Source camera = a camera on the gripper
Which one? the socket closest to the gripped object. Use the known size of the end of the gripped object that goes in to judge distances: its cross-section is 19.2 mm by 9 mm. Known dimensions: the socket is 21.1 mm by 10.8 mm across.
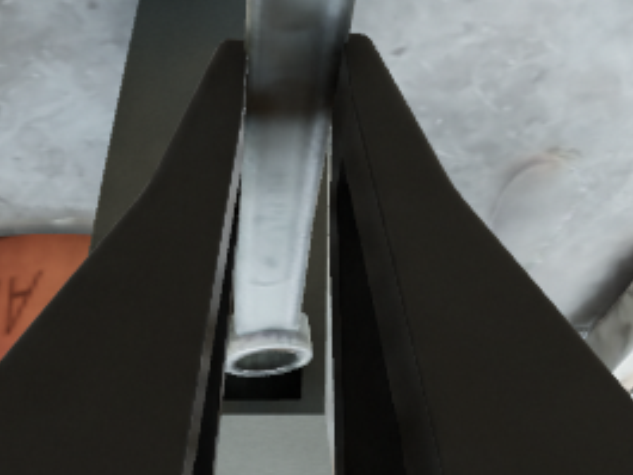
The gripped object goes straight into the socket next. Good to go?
No. Swing the gripped object's back end 6 deg left and 12 deg farther from the camera, pivoting on its leading end. Turn it 9 deg clockwise, as seen from its back end. Shift the gripped object 2.9 mm left and 2.3 mm closer to the camera. Then guide it straight in.
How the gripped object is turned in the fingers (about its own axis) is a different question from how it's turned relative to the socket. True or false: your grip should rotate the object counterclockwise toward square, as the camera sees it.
False
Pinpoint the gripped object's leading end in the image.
(262, 357)
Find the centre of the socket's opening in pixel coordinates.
(254, 378)
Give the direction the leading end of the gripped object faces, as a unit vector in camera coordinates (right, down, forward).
[-0.06, 0.50, 0.86]
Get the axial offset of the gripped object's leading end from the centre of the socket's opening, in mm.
4.2
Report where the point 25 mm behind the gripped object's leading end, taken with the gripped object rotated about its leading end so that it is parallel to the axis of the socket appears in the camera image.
(249, 296)
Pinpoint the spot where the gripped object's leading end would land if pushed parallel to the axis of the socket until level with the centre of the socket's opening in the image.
(264, 366)
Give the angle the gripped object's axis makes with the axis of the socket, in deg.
13
